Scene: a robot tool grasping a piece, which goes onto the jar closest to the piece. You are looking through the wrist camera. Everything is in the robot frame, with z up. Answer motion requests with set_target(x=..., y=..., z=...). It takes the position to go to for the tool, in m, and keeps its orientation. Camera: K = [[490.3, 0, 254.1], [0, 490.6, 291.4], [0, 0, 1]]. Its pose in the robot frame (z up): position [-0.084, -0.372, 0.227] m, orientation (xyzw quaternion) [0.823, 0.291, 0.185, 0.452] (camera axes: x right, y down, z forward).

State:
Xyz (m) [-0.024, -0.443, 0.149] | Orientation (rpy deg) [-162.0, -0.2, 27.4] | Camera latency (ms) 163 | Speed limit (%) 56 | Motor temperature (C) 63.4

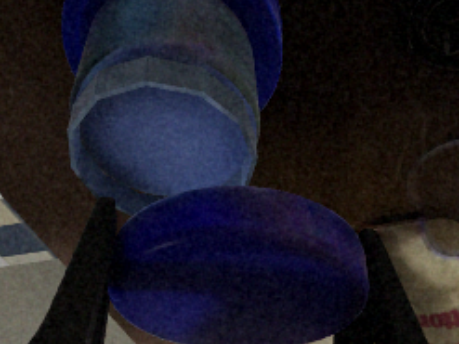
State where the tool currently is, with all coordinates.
[-0.024, -0.443, 0.149]
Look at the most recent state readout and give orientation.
[-162.0, -0.2, 27.4]
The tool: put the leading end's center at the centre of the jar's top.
set_target(x=-0.037, y=-0.460, z=0.111)
